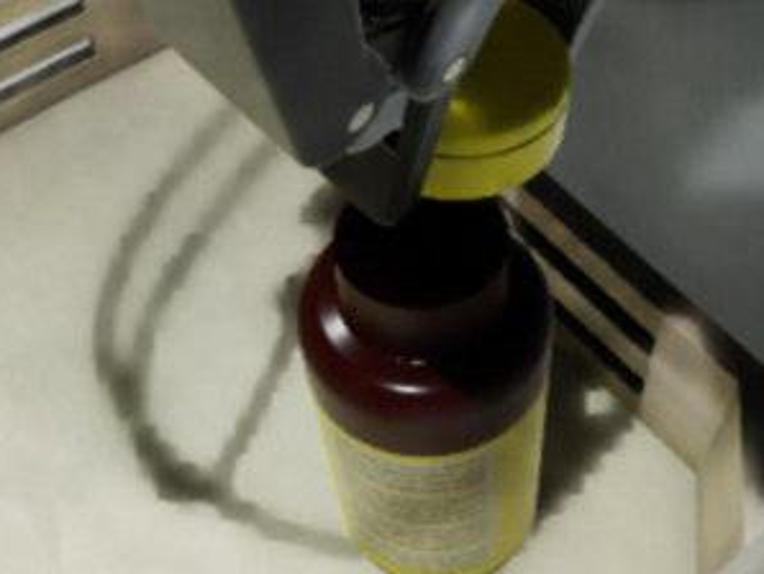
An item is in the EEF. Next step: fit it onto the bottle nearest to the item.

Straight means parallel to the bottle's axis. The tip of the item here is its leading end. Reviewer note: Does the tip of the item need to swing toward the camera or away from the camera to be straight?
The tip needs to swing 3.2° toward the camera.
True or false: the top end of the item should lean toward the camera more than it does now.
False
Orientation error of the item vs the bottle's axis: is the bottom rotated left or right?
Left
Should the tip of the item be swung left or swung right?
It should be swung right.
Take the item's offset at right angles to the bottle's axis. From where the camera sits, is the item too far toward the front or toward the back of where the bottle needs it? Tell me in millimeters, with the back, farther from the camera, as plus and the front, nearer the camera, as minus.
+15.9 mm
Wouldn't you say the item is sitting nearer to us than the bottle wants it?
No
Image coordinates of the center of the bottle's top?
[420, 236]
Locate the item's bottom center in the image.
[452, 113]
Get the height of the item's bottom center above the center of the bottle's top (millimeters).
14.6 mm
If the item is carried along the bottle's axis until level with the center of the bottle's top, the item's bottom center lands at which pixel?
[451, 171]
